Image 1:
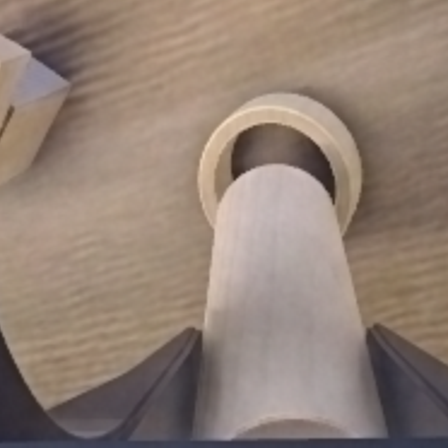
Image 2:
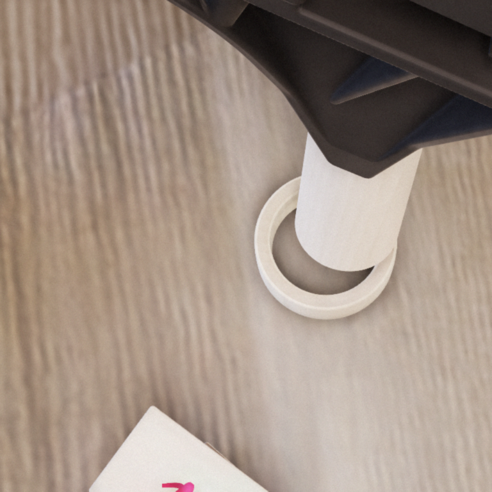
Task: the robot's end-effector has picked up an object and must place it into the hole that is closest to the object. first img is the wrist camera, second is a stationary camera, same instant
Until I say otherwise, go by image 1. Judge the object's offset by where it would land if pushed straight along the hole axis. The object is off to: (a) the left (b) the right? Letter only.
b
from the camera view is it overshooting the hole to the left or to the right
to the right
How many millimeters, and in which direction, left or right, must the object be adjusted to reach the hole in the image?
3 mm, left
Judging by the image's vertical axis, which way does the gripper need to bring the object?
Up
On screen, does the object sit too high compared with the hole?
No
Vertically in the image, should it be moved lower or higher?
Higher
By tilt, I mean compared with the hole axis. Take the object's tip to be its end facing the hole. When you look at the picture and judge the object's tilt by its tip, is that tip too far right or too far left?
The tip is too far left.
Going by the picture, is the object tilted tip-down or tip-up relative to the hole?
tip-up
